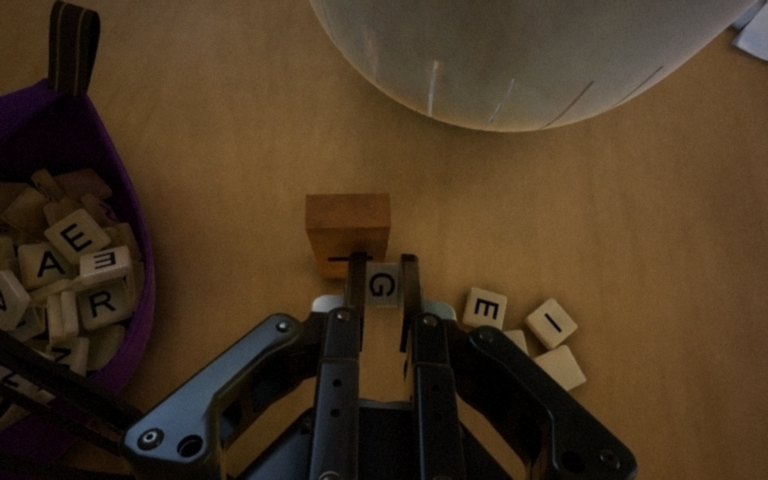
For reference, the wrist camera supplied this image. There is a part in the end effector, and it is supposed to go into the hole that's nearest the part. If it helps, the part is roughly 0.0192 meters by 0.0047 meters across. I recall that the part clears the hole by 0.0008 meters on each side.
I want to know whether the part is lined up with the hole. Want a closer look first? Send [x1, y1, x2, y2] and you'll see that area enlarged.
[280, 180, 470, 370]
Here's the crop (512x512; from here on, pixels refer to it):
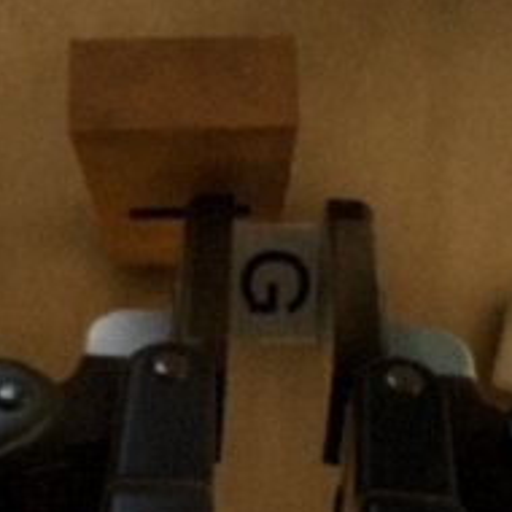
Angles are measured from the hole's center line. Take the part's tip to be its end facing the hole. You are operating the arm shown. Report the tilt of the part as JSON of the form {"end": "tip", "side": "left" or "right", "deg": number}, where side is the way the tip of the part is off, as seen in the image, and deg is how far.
{"end": "tip", "side": "right", "deg": 4}
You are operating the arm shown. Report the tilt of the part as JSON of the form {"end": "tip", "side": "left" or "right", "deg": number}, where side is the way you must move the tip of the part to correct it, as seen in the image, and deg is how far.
{"end": "tip", "side": "left", "deg": 4}
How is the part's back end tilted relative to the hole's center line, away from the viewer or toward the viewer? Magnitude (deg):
away, 15 deg
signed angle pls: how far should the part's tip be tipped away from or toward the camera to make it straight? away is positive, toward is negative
+15°
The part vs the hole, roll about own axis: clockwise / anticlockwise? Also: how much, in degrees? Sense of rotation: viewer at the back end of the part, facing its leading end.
clockwise, 9 deg
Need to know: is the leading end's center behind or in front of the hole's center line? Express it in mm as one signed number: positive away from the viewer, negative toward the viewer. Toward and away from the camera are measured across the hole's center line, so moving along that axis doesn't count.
-1.8
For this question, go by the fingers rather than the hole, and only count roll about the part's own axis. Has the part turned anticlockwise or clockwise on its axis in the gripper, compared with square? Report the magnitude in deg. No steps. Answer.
clockwise, 9 deg
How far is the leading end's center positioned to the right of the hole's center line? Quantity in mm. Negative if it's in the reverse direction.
14.0
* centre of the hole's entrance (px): (189, 212)
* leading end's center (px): (274, 223)
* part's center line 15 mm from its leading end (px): (271, 314)
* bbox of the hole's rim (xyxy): [125, 205, 251, 220]
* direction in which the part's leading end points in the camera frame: [0.03, -0.99, 0.10]
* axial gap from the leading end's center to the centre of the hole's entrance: 3.0 mm
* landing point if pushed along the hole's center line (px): (273, 206)
